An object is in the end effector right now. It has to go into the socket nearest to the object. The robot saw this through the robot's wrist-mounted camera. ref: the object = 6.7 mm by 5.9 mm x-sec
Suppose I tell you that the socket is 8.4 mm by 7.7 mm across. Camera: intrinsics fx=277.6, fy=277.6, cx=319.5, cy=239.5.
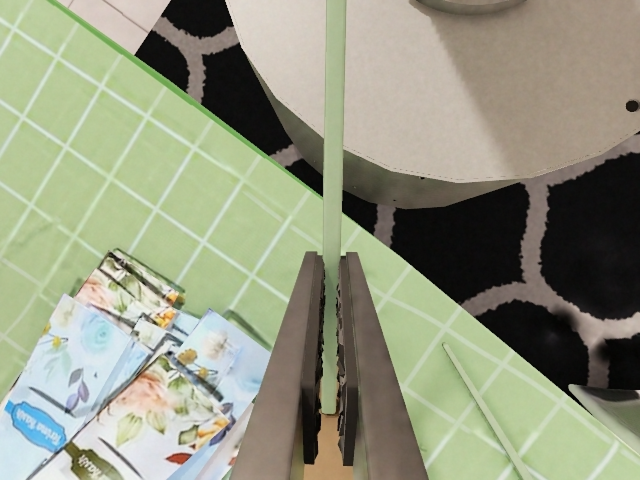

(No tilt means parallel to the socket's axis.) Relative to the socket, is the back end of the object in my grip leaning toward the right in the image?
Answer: Yes
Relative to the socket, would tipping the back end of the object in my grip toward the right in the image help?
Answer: No
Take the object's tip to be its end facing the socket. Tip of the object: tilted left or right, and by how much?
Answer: Left by 5°
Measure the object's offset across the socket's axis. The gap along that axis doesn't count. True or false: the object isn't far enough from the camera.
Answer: True
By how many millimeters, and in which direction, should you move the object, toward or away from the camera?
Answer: 2.6 mm away from the camera
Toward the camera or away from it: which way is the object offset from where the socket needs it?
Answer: Toward
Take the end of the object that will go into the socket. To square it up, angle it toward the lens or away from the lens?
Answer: Away from the lens
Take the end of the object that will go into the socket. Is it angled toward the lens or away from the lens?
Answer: Toward the lens
